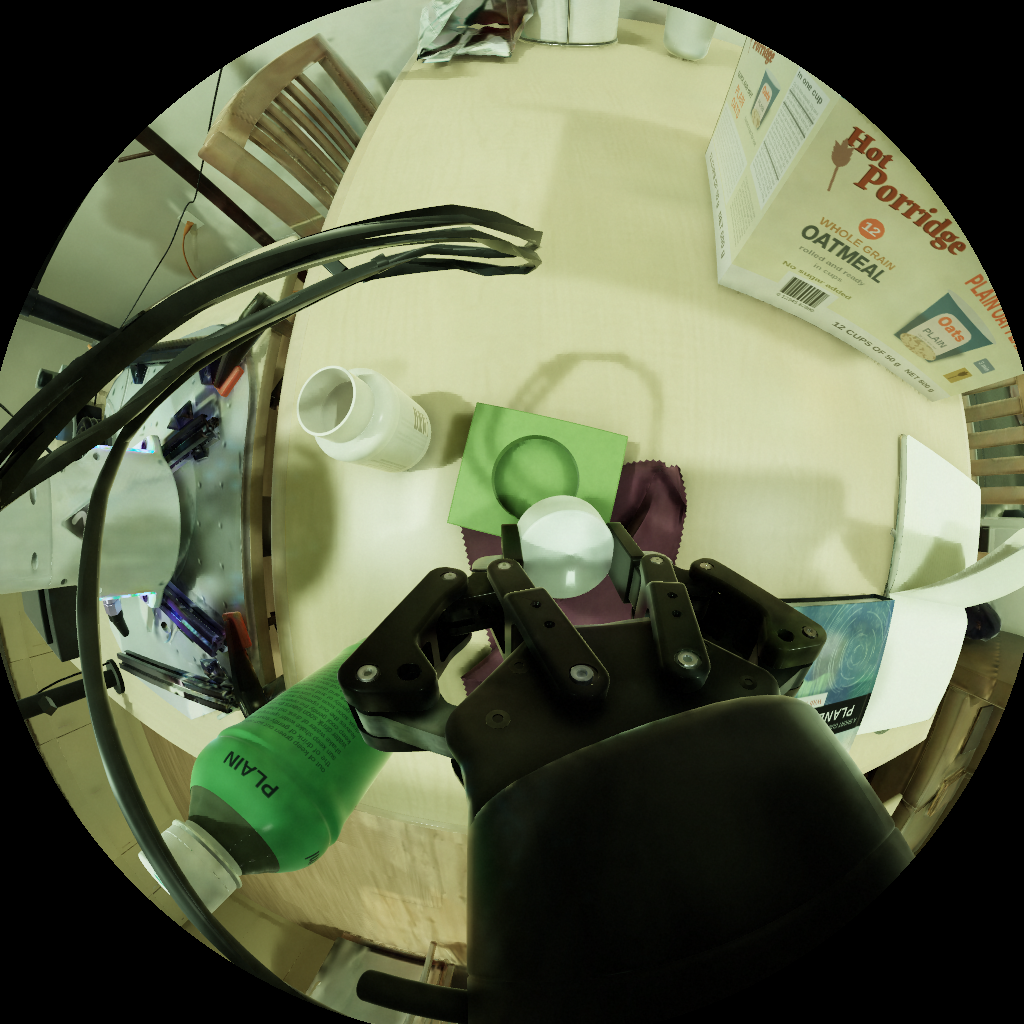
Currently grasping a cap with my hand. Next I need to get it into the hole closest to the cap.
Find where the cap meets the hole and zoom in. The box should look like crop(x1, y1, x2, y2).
crop(410, 390, 690, 670)
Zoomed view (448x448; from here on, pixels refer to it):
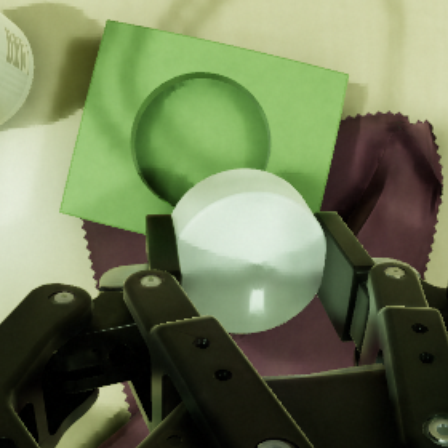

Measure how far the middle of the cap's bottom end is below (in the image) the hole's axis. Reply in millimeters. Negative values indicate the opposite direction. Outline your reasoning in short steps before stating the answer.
Leading end at [239, 238], hole at [200, 141]
Gap along the axis ≈ 24.2 mm
Pushed straight in, it lands at [237, 233]
Its miss has a component of 92.2 px down in the image
Scale that way ≈ 2.96 px/mm
Offset = 92.2 / 2.96 = 31.1 mm
Answer: +31.1

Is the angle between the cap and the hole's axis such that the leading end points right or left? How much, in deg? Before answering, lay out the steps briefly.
Leading end at [239, 238]
10 mm back along its center line: [245, 254]
If it were straight, that would be at [241, 241]
The difference has a component of 4.5 px right
At about 3.54 px/mm, that's 4.5 / 3.54 = 1.3 mm
Its upper end leans asin(1.3 / 10) = 7° that way, so its leading end points left
Answer: left, 7 deg

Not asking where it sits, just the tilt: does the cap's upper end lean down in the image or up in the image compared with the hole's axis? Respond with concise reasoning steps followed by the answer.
Leading end at [239, 238]
10 mm back along its center line: [245, 254]
If it were straight, that would be at [241, 241]
The difference has a component of 13.0 px down in the image
At about 3.54 px/mm, that's 13.0 / 3.54 = 3.7 mm
Its upper end leans asin(3.7 / 10) = 22° that way, so its leading end points up in the image
Answer: down

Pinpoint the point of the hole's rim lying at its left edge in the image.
[130, 141]

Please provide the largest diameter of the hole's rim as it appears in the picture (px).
141 px

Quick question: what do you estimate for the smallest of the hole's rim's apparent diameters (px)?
139 px

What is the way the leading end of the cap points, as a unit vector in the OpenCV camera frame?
[-0.04, -0.37, 0.93]

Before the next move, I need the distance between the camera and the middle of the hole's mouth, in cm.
19.9 cm
